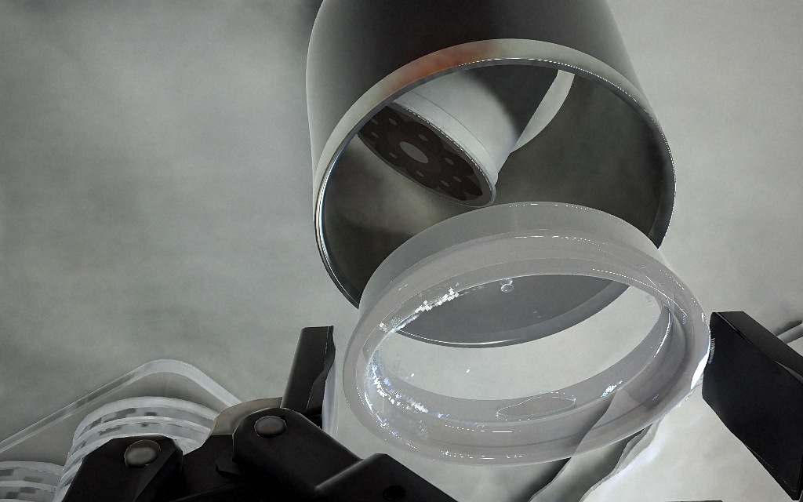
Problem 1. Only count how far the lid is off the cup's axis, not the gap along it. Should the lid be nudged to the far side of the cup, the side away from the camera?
No

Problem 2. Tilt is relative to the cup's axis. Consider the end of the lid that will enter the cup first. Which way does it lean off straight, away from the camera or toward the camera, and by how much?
Toward the camera, 6°

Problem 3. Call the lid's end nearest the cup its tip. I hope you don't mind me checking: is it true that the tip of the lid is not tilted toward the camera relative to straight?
No
